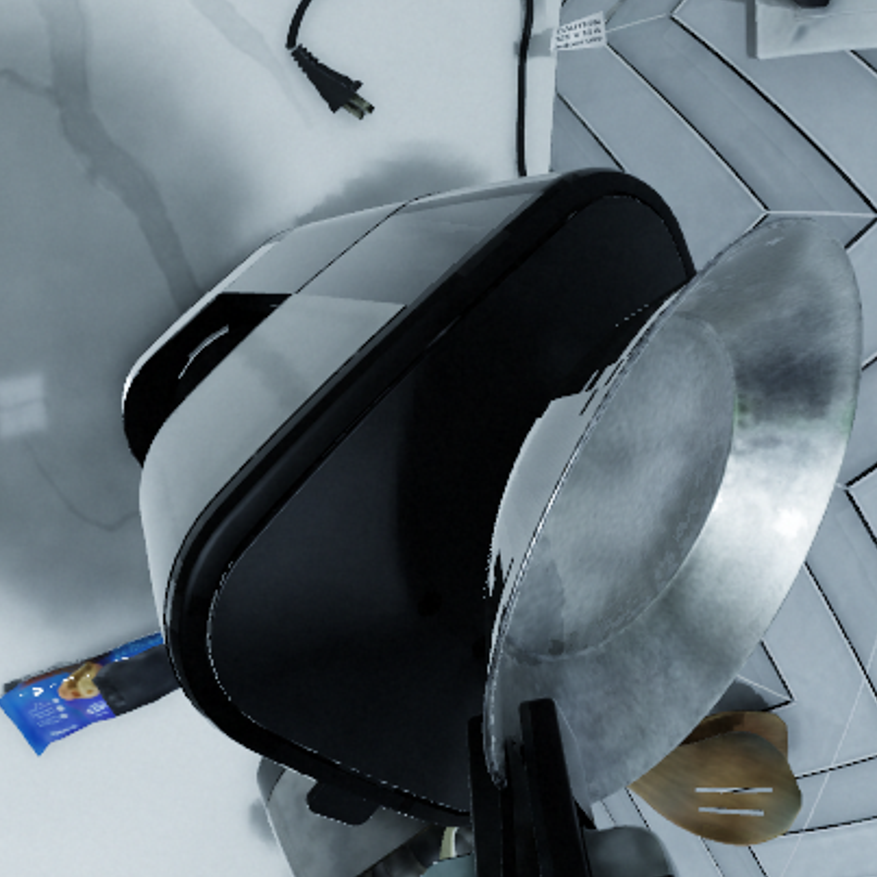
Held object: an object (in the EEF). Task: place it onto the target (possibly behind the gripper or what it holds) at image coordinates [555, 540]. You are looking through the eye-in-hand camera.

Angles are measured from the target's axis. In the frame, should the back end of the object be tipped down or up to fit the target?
up

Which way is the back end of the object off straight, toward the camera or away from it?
Away from the camera, by 7°.

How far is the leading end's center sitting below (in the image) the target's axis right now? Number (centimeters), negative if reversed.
-1.68

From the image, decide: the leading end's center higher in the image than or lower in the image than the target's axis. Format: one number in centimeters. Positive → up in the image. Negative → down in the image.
1.68
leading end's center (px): (630, 495)
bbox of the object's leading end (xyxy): [483, 306, 725, 660]
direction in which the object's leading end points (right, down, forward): [-0.75, -0.33, 0.58]
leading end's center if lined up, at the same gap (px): (602, 562)
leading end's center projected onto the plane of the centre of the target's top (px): (581, 477)
